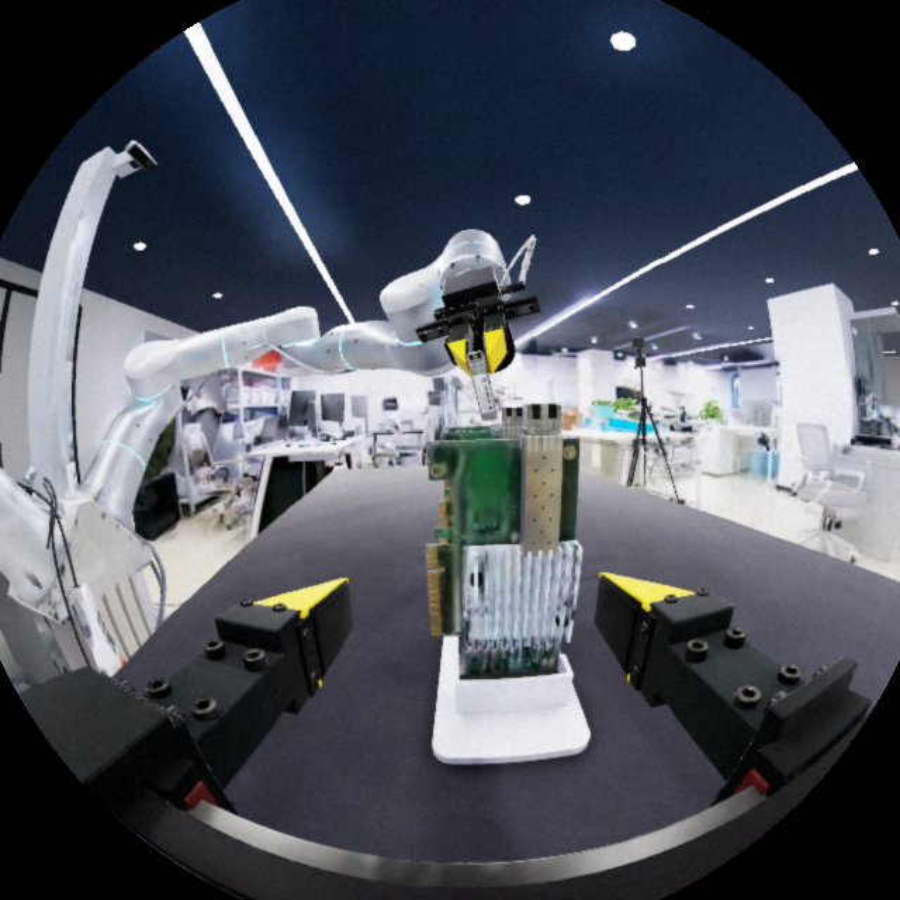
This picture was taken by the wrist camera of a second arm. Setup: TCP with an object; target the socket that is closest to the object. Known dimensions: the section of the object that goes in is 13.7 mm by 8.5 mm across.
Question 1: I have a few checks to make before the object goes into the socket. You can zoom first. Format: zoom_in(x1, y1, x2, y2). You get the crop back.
zoom_in(420, 320, 570, 470)
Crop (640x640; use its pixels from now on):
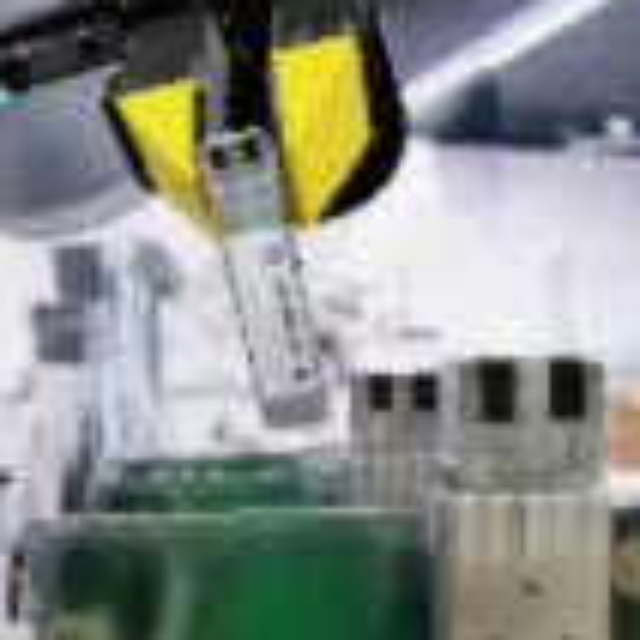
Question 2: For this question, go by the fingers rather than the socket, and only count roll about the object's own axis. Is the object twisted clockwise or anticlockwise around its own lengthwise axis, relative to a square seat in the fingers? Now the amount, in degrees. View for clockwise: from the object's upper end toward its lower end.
Can't tell exactly from this view: somewhere between 7° clockwise and 33° anticlockwise. A closer look or another angle would help.
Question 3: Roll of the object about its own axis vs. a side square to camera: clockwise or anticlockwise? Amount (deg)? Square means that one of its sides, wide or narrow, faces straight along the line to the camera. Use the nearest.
Hard to tell from this view: probably between 40° clockwise and 0°. A closer look or another angle would help.
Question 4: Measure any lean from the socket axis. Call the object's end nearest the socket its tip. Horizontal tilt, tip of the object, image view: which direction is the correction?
Left
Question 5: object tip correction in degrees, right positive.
-11
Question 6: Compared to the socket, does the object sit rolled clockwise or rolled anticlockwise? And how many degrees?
Unclear from this view: somewhere between 41° clockwise and 1° clockwise. A closer look or another angle would help.
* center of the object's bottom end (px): (301, 424)
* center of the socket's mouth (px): (340, 442)
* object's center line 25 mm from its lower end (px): (271, 298)
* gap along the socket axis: 3.7 mm
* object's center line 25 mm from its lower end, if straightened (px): (297, 295)
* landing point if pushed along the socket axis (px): (301, 443)
